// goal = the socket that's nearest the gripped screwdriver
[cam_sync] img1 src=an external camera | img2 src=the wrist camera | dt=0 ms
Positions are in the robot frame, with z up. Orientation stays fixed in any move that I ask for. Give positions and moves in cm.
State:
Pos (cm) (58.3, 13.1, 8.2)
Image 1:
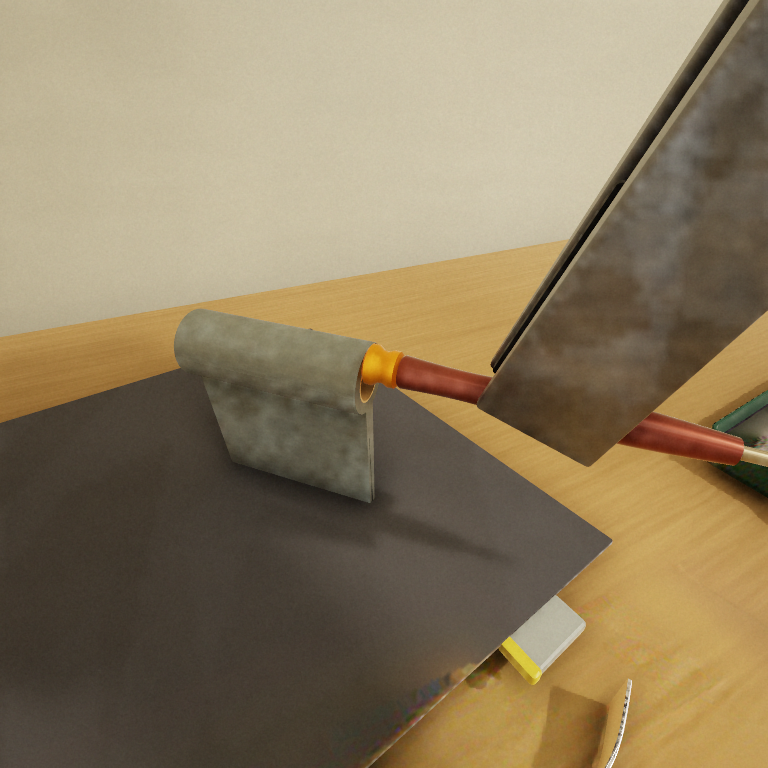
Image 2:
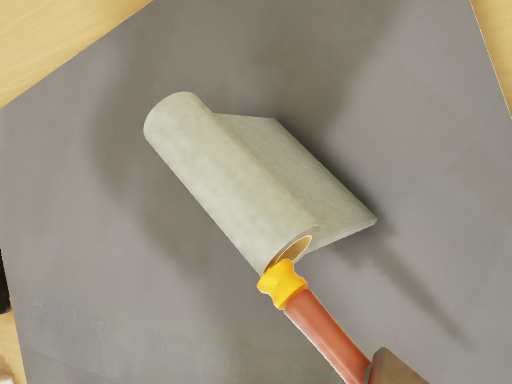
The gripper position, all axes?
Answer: (58.3, 13.1, 8.2)
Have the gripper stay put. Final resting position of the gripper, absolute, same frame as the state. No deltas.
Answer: (58.3, 13.1, 8.2)
